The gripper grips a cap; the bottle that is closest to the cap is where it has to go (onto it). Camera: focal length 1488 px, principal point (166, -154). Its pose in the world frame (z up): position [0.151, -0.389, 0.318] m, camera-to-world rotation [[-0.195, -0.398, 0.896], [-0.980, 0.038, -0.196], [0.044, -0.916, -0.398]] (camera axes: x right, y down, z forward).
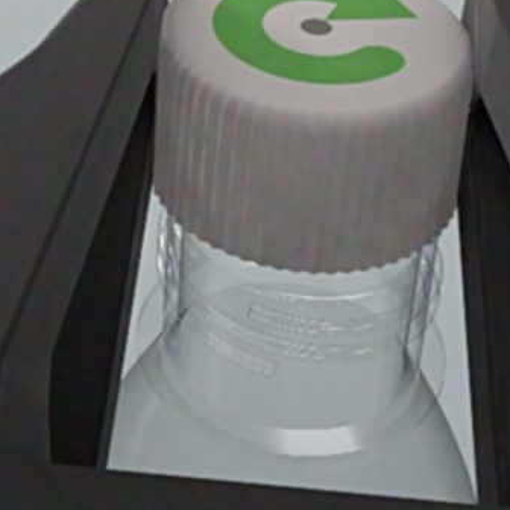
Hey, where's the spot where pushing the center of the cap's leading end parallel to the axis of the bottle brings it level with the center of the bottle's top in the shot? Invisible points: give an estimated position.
(299, 201)
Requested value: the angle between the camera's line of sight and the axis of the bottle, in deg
53 degrees
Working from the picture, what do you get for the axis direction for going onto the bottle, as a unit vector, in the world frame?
[0.00, 0.00, -1.00]
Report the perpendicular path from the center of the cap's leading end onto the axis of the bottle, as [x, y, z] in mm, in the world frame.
[-1.6, 0.1, 0.0]
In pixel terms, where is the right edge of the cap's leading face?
(458, 190)
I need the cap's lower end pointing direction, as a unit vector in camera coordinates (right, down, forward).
[-0.05, 0.91, 0.41]
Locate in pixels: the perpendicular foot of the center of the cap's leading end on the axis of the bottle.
(305, 180)
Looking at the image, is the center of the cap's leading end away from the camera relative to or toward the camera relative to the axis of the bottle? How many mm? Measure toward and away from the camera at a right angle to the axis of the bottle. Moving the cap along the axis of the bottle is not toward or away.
away, 2 mm
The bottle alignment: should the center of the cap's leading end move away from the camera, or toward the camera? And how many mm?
toward, 2 mm
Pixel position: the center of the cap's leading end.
(302, 171)
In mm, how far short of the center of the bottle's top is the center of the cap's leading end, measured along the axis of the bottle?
4 mm
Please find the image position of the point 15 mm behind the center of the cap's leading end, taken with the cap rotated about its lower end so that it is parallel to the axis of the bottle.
(314, 43)
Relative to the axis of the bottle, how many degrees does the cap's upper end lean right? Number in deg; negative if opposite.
0
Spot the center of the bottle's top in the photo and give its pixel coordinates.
(302, 211)
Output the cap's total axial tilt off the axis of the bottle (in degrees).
1 degree
